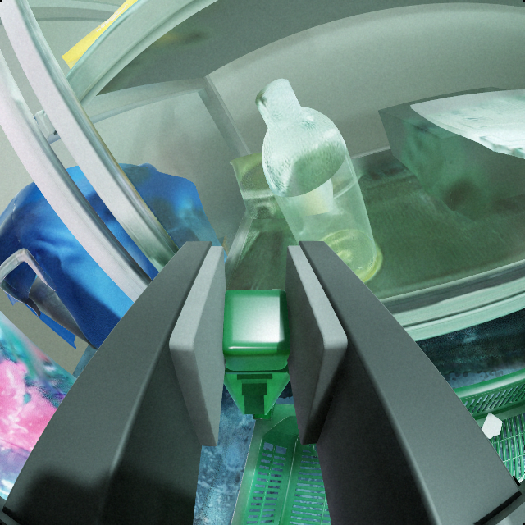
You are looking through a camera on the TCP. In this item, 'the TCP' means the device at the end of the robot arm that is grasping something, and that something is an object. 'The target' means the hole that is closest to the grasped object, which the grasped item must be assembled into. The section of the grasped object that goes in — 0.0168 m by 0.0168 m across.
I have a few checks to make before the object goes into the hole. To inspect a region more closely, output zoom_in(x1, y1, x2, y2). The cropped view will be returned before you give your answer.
zoom_in(190, 360, 300, 470)
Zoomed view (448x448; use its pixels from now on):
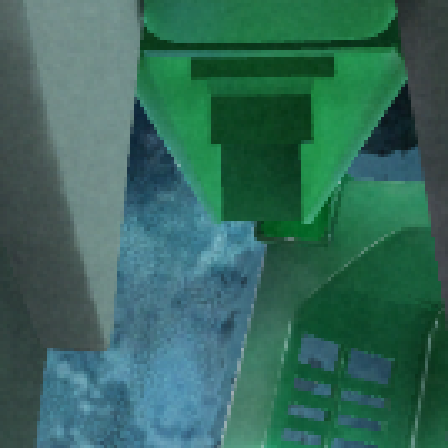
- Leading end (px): (260, 187)
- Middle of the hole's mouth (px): (296, 203)
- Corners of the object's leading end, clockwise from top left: (224, 153), (295, 152), (298, 220), (225, 221)
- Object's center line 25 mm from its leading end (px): (261, 175)
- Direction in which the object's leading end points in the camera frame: [-0.03, 0.62, 0.78]
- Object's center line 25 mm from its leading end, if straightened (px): (207, 151)
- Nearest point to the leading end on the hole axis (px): (262, 180)
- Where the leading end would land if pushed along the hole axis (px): (295, 209)
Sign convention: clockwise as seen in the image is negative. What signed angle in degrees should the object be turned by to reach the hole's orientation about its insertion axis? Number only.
-11
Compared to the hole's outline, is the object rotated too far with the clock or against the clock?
against
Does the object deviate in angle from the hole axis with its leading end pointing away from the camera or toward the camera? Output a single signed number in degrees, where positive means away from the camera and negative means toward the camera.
30
